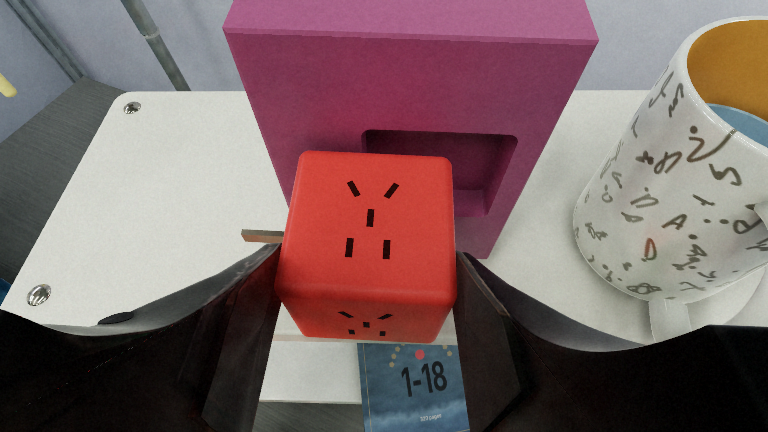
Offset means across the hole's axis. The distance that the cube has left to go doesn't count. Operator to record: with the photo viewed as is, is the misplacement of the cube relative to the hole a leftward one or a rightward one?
Leftward

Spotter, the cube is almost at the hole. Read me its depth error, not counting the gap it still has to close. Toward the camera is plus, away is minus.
-4.3 mm
